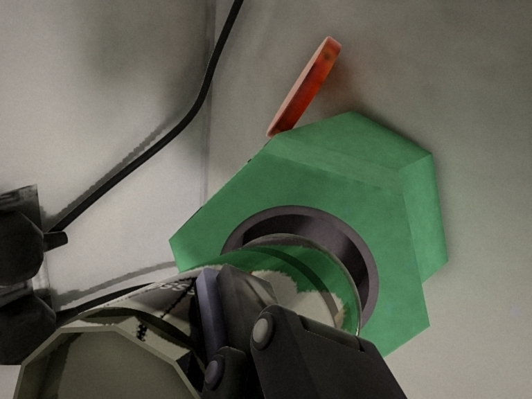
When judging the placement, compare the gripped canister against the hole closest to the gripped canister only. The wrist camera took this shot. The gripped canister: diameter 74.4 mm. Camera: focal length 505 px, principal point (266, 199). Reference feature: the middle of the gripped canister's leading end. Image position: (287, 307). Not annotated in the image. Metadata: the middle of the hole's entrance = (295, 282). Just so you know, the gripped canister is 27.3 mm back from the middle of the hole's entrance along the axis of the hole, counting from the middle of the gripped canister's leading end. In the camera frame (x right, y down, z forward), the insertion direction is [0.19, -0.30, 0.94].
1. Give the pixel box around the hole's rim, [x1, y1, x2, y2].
[225, 214, 369, 344]
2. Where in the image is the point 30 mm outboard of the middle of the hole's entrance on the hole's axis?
(287, 310)
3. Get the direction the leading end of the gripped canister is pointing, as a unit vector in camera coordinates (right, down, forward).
[0.38, -0.09, 0.92]
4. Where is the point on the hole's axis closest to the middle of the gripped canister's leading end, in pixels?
(288, 307)
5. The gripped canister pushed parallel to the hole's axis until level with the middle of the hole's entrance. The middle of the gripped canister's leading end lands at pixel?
(294, 282)
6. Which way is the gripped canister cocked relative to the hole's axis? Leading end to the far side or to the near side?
Far side
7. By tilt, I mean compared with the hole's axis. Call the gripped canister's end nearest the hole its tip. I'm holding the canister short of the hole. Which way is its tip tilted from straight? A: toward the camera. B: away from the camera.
B
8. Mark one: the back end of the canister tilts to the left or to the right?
left
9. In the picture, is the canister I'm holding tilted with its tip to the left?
No
